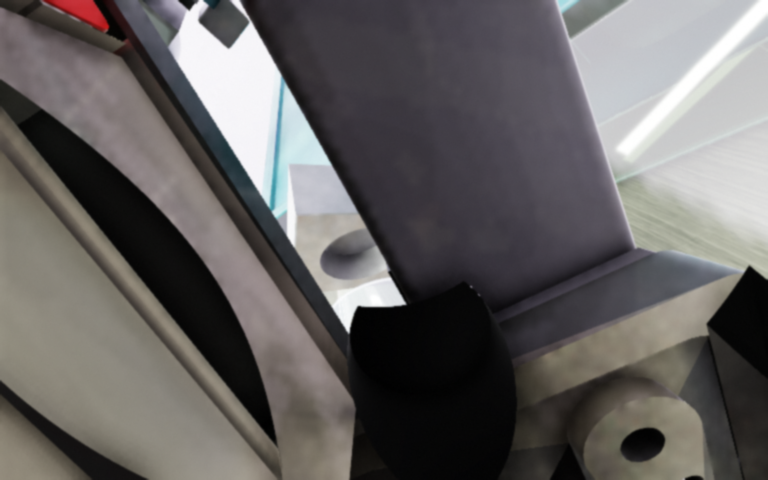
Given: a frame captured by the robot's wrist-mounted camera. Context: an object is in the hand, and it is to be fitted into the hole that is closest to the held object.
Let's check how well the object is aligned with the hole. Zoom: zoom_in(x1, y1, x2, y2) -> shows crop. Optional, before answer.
zoom_in(230, 170, 440, 380)
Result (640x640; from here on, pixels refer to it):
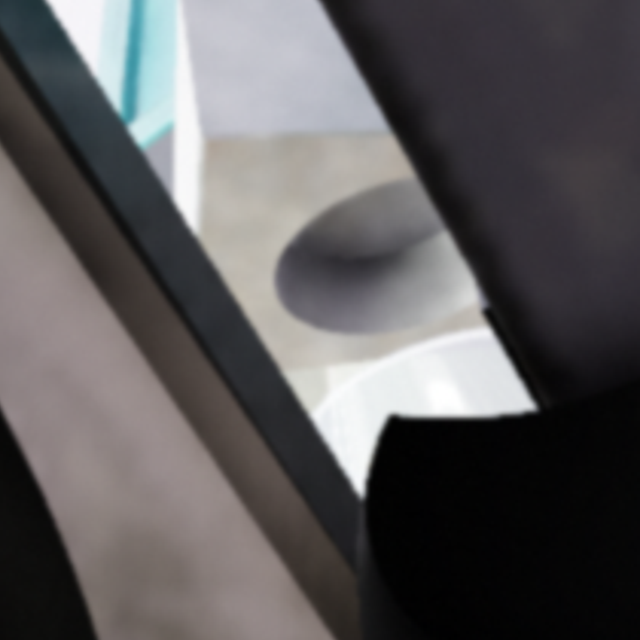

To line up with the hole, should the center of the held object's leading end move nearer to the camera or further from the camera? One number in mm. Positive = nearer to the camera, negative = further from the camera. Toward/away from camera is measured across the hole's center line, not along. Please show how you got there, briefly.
Leading end at [448, 409], hole at [406, 262]
Gap along the axis ≈ 30.0 mm
Pushed straight in, it lands at [395, 232]
Its miss has a component of 32.0 px nearer to the camera
Scale that way ≈ 3.68 px/mm
Offset = 32.0 / 3.68 = 8.7 mm
=> -8.7
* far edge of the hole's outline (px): [424, 324]
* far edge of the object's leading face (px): [465, 463]
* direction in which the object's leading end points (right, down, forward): [-0.28, -0.75, 0.60]
